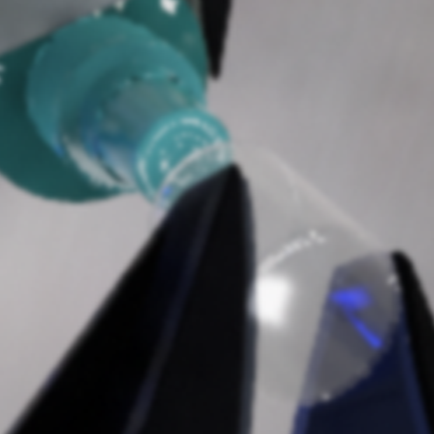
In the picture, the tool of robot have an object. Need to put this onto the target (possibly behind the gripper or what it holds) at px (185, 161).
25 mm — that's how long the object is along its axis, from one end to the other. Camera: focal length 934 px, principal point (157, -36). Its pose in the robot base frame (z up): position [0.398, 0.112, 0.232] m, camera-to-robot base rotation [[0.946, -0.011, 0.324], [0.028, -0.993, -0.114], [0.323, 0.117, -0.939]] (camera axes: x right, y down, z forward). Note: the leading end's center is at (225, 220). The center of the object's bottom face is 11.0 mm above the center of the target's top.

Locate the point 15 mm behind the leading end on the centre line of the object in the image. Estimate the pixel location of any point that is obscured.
(276, 273)
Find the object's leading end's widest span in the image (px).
165
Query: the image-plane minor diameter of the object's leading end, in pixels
143
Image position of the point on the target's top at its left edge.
(134, 167)
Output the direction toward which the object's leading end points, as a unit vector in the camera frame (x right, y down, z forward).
[-0.30, -0.13, 0.94]
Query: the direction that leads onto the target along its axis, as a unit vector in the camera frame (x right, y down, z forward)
[-0.32, -0.12, 0.94]
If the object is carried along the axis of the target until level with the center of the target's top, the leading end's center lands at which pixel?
(194, 190)
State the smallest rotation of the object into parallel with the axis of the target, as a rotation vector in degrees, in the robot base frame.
[-1, 1, 0]
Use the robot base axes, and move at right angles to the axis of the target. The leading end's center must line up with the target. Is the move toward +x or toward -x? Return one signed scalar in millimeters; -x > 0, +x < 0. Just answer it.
1
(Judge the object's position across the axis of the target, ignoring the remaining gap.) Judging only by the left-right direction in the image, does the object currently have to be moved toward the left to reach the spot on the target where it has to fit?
Yes
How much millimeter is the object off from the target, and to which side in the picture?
1 mm to the right
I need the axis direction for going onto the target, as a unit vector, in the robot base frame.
[0.00, 0.00, -1.00]
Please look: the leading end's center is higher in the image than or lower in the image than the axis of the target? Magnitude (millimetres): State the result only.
4 mm lower
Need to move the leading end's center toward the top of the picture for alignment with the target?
Yes
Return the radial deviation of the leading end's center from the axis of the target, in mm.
4
